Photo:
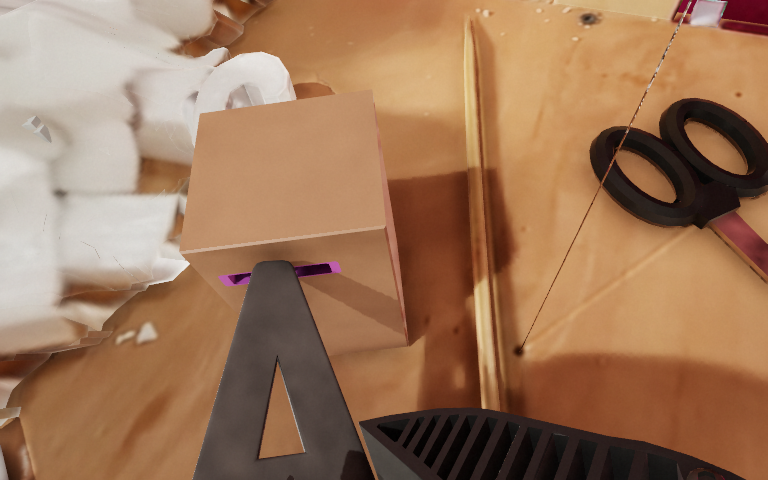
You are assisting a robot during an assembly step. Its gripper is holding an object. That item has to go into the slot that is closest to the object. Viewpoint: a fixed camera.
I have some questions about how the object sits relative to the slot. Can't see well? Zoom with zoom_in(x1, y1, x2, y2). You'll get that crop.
zoom_in(130, 100, 490, 460)
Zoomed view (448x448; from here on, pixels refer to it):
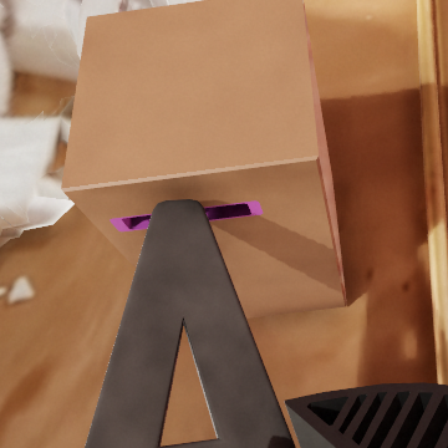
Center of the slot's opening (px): (187, 216)
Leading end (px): (178, 203)
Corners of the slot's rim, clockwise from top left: (120, 218), (247, 202), (252, 214), (129, 229)
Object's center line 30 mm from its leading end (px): (186, 389)
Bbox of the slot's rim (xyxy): [120, 202, 252, 229]
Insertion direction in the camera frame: [-0.08, -0.85, 0.52]
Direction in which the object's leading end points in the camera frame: [-0.14, -0.88, 0.45]
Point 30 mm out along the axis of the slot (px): (182, 386)
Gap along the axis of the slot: 2 mm
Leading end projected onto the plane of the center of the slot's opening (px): (178, 192)
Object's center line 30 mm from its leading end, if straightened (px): (171, 388)
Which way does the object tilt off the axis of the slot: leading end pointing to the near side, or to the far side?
Near side
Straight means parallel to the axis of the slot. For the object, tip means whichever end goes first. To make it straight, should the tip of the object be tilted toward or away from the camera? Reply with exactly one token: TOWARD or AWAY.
AWAY
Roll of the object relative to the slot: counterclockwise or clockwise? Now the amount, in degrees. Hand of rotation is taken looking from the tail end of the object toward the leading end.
Clockwise, 16°
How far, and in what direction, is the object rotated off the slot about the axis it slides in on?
16 degrees clockwise
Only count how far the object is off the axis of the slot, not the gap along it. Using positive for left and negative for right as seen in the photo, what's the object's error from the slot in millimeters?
+2 mm
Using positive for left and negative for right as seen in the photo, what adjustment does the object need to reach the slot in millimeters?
-2 mm
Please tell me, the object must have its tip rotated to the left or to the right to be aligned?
To the right.
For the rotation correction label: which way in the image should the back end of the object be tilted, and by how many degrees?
Left, 4°
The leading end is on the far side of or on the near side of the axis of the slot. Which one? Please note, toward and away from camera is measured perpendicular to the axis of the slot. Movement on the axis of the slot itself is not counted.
Near side
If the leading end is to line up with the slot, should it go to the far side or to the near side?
Far side
